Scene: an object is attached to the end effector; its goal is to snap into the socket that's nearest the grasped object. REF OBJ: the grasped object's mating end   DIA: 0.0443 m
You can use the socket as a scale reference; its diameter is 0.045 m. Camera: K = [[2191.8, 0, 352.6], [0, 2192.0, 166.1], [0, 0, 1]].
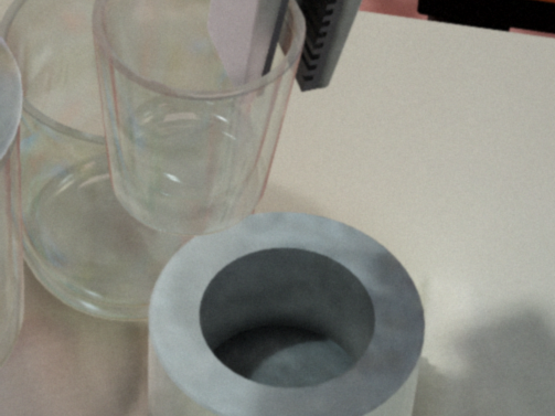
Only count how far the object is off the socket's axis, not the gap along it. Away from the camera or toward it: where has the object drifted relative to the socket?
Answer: Away from it
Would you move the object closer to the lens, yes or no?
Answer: Yes
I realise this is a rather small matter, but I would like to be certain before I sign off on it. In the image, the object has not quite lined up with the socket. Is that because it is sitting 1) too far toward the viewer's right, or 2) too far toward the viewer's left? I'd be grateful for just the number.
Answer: 2
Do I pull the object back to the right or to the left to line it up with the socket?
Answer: right
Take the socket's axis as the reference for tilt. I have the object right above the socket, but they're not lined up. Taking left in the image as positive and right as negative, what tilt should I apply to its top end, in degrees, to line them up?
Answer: 2°
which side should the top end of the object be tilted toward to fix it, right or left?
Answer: left
